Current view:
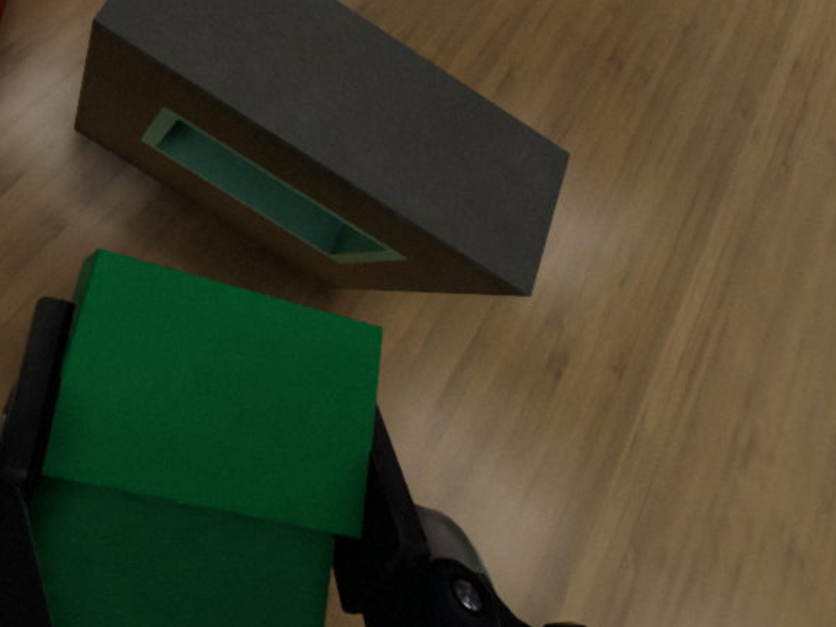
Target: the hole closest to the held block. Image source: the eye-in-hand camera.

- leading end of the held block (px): (224, 291)
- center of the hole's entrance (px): (262, 194)
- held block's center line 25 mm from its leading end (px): (199, 412)
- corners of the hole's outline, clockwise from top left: (178, 118), (387, 250), (329, 254), (155, 146)
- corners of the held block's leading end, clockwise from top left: (83, 259), (97, 248), (385, 327), (316, 323)
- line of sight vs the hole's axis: 73 degrees
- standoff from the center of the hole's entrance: 31.0 mm
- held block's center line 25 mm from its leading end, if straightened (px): (169, 400)
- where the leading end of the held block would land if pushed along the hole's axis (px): (281, 176)
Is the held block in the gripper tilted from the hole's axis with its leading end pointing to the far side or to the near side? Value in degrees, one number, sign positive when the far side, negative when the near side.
-1
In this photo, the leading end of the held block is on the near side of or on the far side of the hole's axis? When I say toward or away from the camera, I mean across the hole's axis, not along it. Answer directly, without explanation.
near side
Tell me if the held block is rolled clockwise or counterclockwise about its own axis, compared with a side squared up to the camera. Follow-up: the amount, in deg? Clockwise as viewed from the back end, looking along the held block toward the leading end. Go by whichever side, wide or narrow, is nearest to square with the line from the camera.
18 degrees clockwise
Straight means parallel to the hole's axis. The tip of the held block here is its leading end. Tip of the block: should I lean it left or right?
Right.
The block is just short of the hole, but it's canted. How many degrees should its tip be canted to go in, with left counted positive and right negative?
-15°
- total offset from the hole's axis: 20.6 mm
